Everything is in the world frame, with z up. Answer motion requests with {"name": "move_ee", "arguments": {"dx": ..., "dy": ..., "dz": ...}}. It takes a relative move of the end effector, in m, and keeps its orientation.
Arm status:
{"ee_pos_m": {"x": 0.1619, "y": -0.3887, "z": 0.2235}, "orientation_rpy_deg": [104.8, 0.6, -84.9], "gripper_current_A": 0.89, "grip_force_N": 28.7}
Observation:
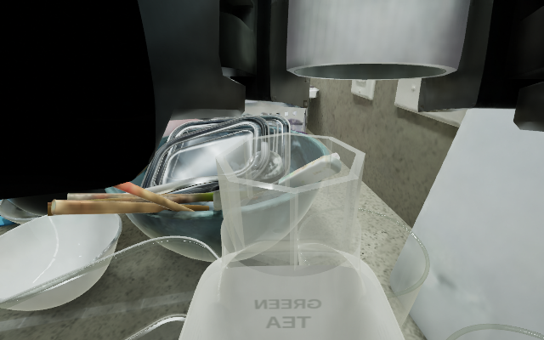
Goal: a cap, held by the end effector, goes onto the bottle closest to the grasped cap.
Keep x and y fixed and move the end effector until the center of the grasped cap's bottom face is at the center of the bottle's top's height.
{"name": "move_ee", "arguments": {"dx": 0.0000, "dy": 0.0000, "dz": -0.0112}}

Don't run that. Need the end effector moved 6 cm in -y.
{"name": "move_ee", "arguments": {"dx": 0.0000, "dy": -0.0600, "dz": 0.0000}}
